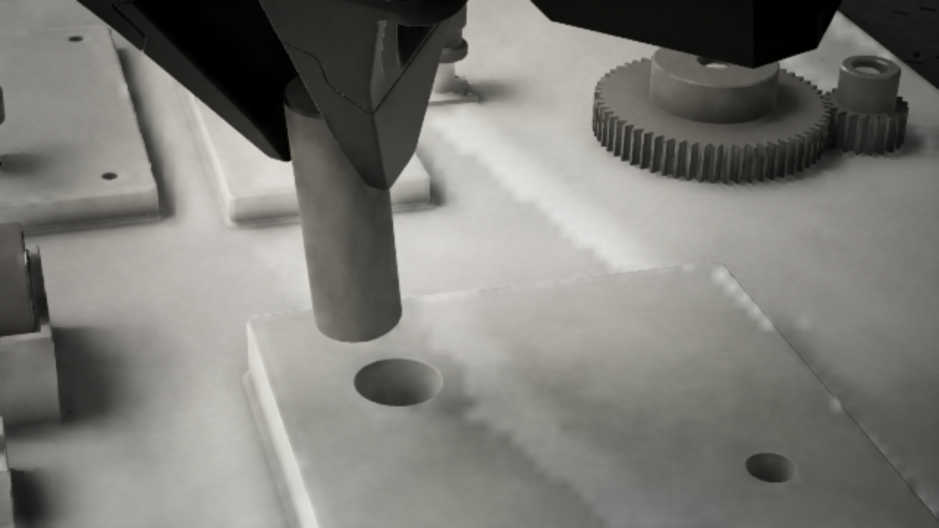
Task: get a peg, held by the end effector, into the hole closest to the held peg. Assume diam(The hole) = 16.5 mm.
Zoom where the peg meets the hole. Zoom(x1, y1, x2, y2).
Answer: zoom(100, 8, 620, 528)
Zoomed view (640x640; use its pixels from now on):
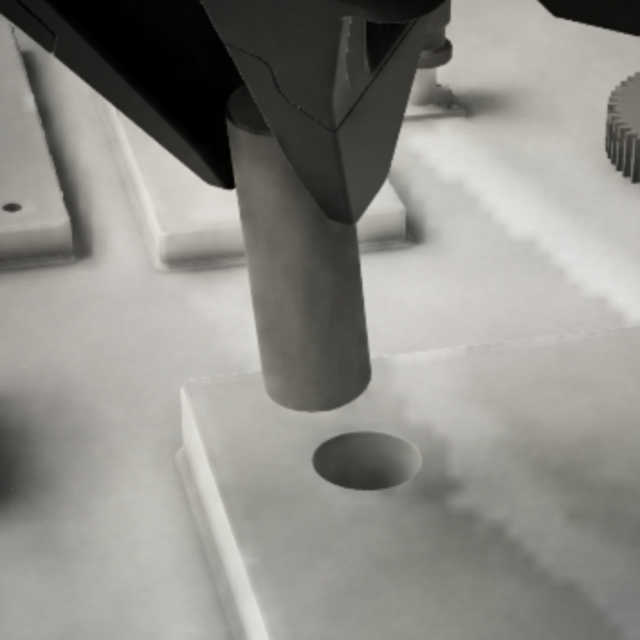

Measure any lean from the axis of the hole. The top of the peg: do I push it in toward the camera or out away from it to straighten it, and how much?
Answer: Out away from the camera, 9 degrees

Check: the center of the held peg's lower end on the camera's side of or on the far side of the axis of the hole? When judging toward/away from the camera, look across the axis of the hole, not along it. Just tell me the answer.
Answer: camera's side

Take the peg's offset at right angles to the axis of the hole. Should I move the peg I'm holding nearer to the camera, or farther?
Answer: I should move it farther.

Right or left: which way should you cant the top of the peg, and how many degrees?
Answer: Right, 5 degrees

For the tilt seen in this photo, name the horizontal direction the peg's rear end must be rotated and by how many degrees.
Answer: Right, 5°
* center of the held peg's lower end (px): (317, 379)
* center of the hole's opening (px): (366, 459)
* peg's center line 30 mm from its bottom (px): (297, 215)
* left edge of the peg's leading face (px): (263, 383)
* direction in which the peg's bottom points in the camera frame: [0.06, 0.79, 0.62]
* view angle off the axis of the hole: 57°
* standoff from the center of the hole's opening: 19.2 mm
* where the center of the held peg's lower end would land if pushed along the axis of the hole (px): (318, 487)
